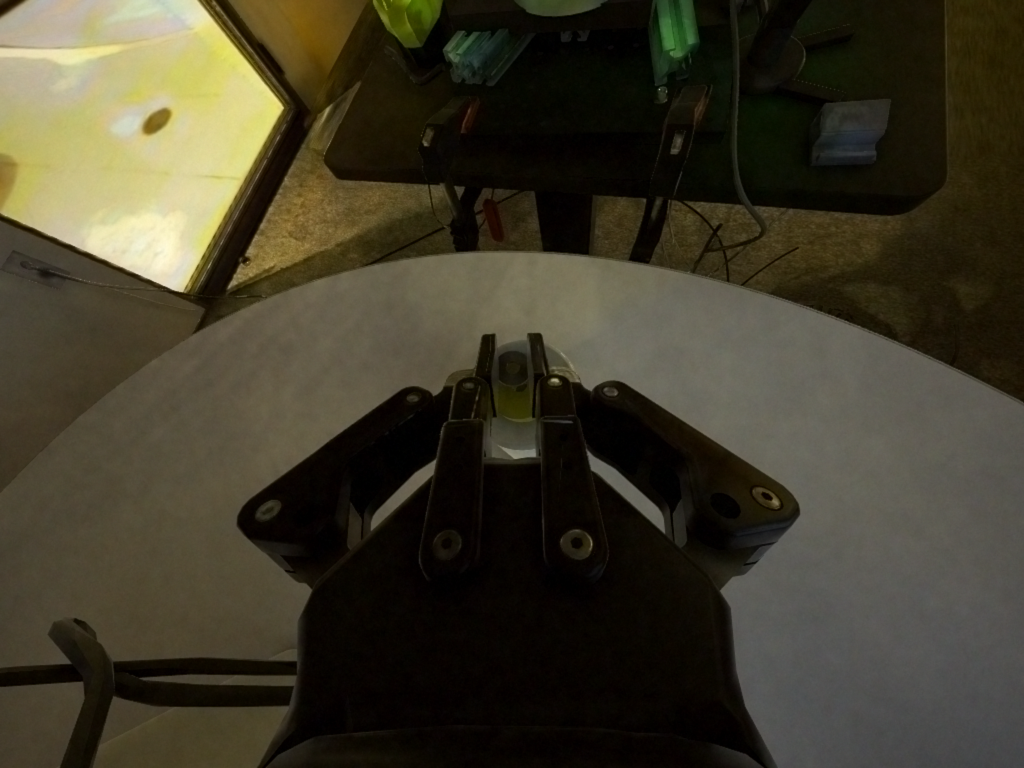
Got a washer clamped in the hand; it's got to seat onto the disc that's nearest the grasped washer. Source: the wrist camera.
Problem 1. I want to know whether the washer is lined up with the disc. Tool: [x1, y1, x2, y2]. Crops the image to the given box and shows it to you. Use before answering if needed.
[410, 310, 590, 490]
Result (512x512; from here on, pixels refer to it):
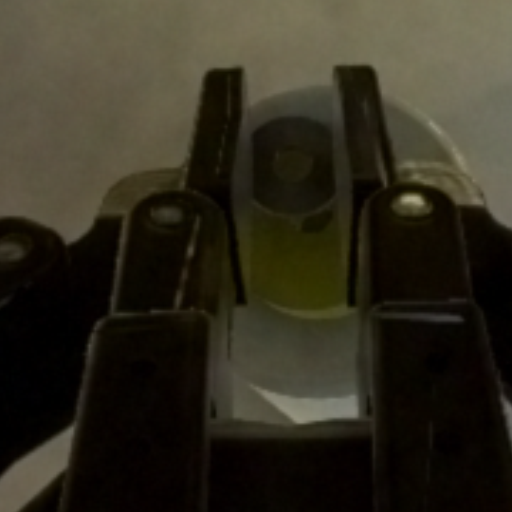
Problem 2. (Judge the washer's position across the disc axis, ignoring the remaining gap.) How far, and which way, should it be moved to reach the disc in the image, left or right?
2 mm right
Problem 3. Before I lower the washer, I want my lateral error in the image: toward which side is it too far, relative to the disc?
The left.
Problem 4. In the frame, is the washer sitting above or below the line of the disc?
Above
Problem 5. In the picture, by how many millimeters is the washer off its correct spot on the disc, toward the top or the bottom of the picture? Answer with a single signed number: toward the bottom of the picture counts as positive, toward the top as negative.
-6 mm
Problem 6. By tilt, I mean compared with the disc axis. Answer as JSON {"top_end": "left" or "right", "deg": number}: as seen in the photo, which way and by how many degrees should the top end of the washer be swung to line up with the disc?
{"top_end": "left", "deg": 10.4}
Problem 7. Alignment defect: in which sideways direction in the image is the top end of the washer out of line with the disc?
Right
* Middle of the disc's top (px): (311, 212)
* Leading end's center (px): (292, 168)
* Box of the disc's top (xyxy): [216, 119, 410, 310]
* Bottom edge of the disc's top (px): (311, 311)
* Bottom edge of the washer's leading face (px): (292, 218)
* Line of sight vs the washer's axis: 22.8°
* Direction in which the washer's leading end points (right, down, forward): [0.02, 0.34, 0.94]
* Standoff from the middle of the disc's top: 7 mm
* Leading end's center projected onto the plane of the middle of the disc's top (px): (300, 180)
